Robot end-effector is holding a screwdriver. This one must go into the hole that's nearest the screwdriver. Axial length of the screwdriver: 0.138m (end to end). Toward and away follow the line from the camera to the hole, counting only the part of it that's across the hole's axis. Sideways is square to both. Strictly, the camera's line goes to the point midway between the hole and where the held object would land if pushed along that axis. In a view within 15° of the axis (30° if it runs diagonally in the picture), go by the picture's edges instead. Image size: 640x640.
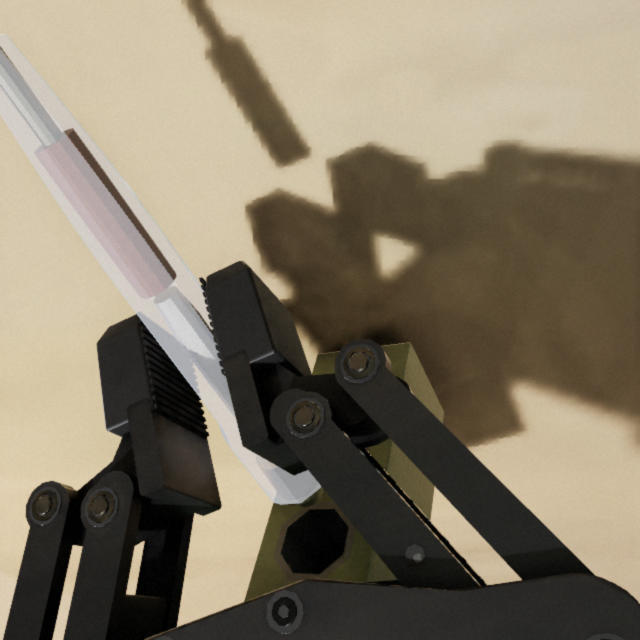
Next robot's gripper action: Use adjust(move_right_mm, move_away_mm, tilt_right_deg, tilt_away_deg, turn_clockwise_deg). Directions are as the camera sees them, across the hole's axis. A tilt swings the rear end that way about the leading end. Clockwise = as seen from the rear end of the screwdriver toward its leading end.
adjust(-4.8, -2.8, -1, -6, 0)
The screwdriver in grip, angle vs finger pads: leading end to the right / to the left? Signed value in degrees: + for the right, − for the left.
0
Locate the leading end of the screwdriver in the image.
(310, 495)
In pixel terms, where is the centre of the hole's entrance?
(314, 540)
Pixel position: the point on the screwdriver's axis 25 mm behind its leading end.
(248, 409)
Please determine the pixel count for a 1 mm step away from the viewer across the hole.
4.0
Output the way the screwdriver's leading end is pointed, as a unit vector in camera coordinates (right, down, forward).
[0.44, 0.74, 0.51]
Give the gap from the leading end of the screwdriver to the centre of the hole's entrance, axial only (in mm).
7.6 mm
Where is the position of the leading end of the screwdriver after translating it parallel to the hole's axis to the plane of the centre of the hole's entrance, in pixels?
(326, 515)
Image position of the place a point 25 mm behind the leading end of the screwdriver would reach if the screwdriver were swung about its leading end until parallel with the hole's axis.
(252, 418)
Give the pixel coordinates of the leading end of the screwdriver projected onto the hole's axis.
(298, 520)
